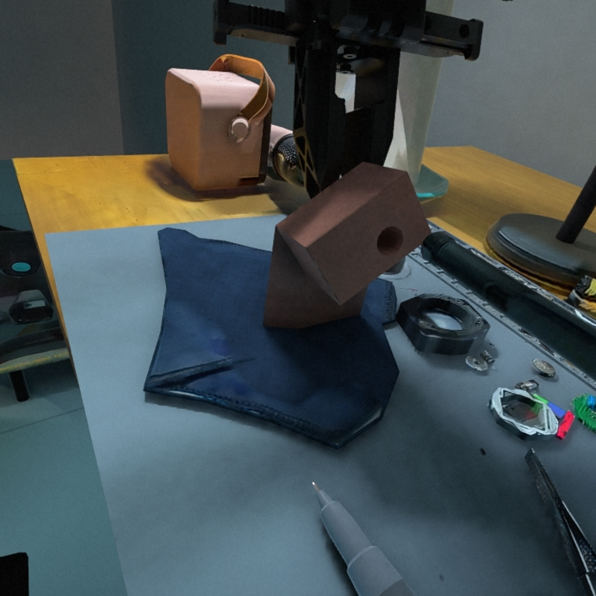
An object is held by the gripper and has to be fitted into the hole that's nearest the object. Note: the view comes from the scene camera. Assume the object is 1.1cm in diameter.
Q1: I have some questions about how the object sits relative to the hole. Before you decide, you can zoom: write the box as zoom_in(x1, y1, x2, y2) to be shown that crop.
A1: zoom_in(360, 150, 540, 330)
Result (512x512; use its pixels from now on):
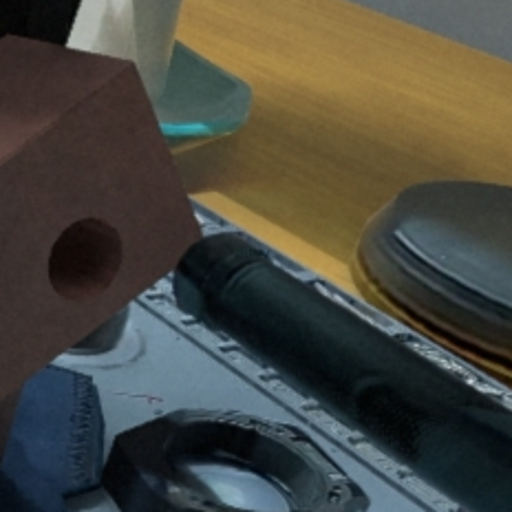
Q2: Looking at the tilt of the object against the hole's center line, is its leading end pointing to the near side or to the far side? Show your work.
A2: If it were straight, the object would be seen about 42° from end-on
It's seen about 45° from end-on
Its rear end leans 45 - 42 = 3° to the far side, so its leading end points to the near side
=> Near side
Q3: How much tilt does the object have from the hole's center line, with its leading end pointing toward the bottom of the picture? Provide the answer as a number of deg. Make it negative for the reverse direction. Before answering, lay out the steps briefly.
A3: Leading end at (206, 270)
30 mm back along its center line: (379, 386)
If it were straight, that would be at (391, 350)
The difference has a component of 38.3 px toward the bottom of the picture
At about 9.93 px/mm, that's 38.3 / 9.93 = 3.9 mm
Its rear end leans asin(3.9 / 30) = 7° that way, so its leading end points toward the top of the picture
=> -7
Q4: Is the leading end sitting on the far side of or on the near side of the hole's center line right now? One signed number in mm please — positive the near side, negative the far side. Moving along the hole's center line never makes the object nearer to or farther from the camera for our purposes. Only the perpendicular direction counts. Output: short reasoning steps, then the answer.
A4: Leading end at (206, 270), hole at (85, 260)
Gap along the axis ≈ 18.4 mm
Pushed straight in, it lands at (121, 234)
Its miss has a component of 20.8 px to the far side
Scale that way ≈ 5.83 px/mm
Offset = 20.8 / 5.83 = 3.6 mm
=> -3.6
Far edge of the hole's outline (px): (117, 274)
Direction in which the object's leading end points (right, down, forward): [-0.35, -0.50, 0.79]
